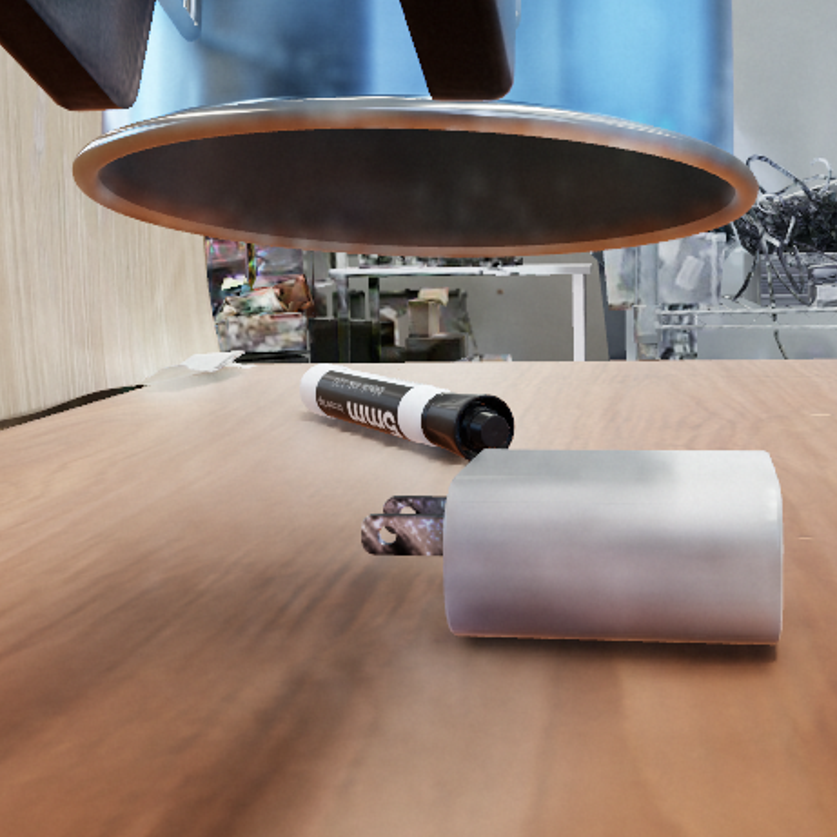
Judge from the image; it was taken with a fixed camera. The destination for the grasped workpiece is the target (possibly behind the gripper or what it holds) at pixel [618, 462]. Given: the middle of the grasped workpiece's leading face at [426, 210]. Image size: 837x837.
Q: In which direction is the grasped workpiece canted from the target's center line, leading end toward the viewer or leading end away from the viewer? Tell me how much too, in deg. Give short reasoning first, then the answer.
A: If it were straight, the grasped workpiece would be seen about 92° from end-on
It's seen about 101° from end-on
Its back end leans 101 - 92 = 9° away from the viewer, so its leading end points toward the viewer
Answer: Toward, 9 degrees
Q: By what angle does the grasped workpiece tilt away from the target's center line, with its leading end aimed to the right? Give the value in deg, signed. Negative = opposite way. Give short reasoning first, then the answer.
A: Leading end at [426, 210]
10 mm back along its center line: [427, 143]
If it were straight, that would be at [424, 141]
The difference has a component of 1.5 px to the right
At about 6.78 px/mm, that's 1.5 / 6.78 = 0.2 mm
Its back end leans asin(0.2 / 10) = 1° that way, so its leading end points to the left
Answer: -1
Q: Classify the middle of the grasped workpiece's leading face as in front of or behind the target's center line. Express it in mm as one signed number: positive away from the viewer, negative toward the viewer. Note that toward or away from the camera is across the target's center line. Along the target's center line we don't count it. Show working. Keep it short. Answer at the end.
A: Leading end at [426, 210], target at [618, 462]
Gap along the axis ≈ 38.6 mm
Pushed straight on, it lands at [433, 467]
Its miss has a component of 1.0 px toward the viewer
Scale that way ≈ 1.22 px/mm
Offset = 1.0 / 1.22 = 0.8 mm
Answer: -0.8
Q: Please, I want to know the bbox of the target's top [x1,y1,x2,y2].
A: [444, 445, 784, 484]
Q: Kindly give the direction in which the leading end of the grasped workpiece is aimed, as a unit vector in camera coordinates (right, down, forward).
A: [0.00, 1.00, -0.05]
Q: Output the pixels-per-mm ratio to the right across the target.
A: 6.5
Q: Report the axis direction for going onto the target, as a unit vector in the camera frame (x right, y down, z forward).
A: [0.01, 0.99, 0.10]
